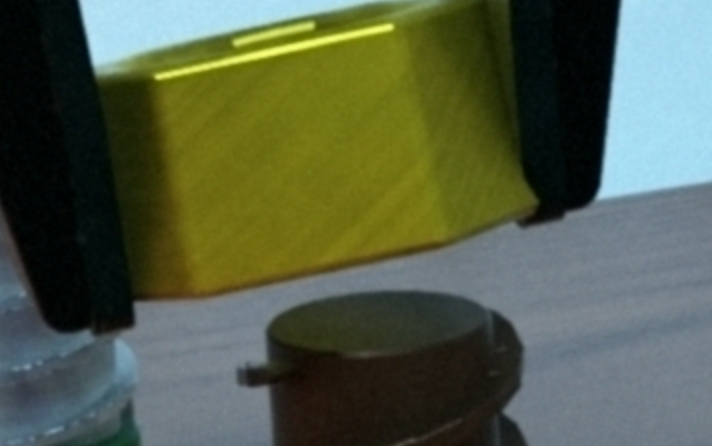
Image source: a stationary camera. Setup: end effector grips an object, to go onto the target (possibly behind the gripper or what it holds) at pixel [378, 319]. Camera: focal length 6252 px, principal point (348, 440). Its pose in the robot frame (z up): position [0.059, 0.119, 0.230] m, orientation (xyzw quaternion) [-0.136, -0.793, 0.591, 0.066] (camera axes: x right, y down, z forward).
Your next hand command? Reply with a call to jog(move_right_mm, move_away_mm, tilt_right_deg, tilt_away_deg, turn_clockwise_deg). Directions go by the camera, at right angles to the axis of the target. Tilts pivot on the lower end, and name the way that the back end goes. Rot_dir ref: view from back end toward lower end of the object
jog(3.8, -0.5, 9, -10, 0)
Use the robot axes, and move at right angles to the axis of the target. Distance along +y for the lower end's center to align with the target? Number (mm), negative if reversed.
1.5
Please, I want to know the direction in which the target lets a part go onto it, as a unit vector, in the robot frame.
[0.00, 0.00, -1.00]
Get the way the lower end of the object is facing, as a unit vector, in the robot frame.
[-0.09, 0.21, -0.97]
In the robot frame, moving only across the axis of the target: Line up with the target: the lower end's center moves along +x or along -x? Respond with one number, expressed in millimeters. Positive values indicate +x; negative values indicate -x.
-3.6
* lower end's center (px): (319, 256)
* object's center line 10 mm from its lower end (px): (290, 116)
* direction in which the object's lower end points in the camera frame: [0.21, 0.97, 0.12]
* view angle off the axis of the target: 74°
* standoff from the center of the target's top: 4.7 mm
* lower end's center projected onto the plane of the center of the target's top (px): (323, 321)
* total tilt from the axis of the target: 13°
